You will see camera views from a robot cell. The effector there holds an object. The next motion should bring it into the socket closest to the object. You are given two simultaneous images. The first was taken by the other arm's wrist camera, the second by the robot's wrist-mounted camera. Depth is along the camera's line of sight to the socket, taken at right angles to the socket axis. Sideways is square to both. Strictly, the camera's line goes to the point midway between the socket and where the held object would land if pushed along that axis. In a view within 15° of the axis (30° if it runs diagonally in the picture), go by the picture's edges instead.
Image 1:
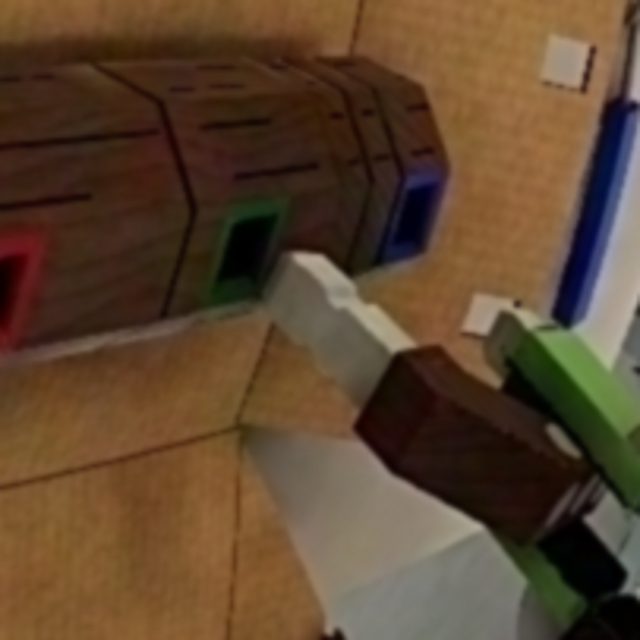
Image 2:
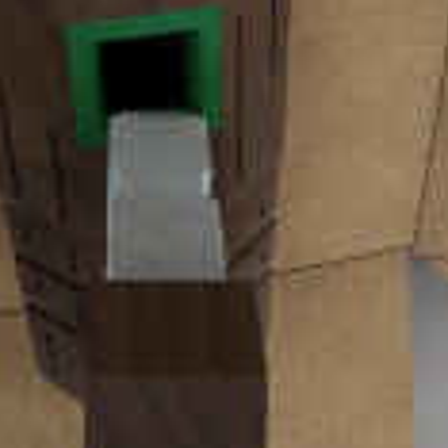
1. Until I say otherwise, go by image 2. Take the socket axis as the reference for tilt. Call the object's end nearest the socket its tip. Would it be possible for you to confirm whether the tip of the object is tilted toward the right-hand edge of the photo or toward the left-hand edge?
It is tilted toward the right-hand edge.
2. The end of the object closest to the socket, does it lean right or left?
It leans right.
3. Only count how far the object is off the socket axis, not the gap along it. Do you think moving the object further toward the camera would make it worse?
No
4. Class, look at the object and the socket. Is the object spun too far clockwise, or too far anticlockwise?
clockwise
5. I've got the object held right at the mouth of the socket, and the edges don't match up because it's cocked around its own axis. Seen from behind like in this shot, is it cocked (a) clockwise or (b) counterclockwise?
a
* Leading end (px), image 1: [282, 272]
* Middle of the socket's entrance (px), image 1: [245, 253]
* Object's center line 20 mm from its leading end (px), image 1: [348, 336]
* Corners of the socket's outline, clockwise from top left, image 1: [234, 222], [276, 215], [255, 284], [213, 292]
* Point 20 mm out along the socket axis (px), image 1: [315, 304]
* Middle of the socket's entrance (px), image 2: [147, 80]
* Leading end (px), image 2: [154, 137]
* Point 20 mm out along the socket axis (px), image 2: [174, 171]
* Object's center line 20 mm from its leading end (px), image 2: [160, 242]
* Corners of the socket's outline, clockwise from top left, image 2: [92, 43], [196, 30], [198, 113], [100, 127]
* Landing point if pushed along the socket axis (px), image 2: [145, 105]
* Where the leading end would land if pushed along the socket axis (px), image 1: [256, 254]
